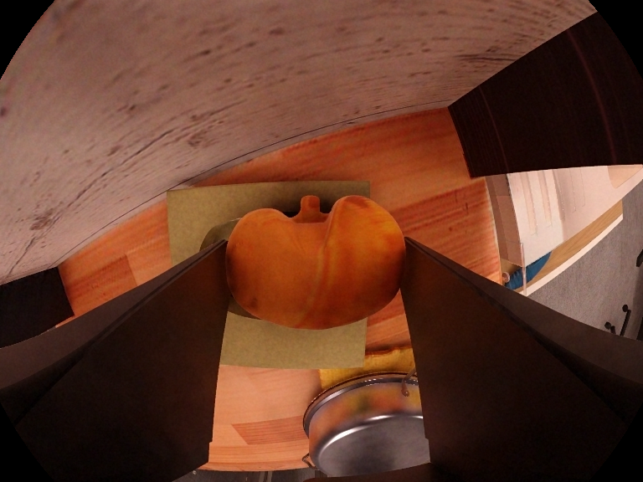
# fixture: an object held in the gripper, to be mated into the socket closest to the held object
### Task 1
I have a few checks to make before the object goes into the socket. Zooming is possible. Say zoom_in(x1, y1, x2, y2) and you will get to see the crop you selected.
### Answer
zoom_in(100, 50, 450, 400)
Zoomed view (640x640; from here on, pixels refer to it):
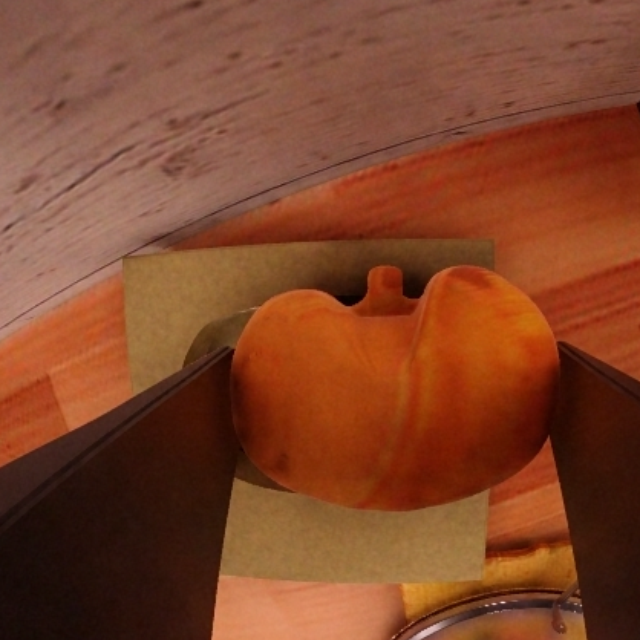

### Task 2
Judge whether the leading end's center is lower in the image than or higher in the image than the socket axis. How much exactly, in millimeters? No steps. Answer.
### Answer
7 mm higher

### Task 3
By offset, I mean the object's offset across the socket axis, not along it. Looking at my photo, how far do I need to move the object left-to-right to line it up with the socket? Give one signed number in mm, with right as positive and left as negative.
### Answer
-22 mm

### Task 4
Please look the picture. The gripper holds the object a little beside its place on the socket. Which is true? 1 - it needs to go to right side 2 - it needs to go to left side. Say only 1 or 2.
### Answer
2

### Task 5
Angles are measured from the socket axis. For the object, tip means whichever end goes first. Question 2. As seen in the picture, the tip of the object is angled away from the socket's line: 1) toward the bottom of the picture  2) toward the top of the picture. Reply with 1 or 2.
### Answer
2

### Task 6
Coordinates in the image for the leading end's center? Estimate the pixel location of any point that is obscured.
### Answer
(394, 383)

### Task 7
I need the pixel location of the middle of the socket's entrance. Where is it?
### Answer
(303, 401)

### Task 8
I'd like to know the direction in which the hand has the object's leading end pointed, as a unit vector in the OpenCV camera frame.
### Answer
[-0.03, -0.19, 0.98]

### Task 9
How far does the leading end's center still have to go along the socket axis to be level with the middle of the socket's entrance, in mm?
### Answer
12 mm

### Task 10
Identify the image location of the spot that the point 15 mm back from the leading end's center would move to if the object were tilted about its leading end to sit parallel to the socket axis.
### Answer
(393, 403)
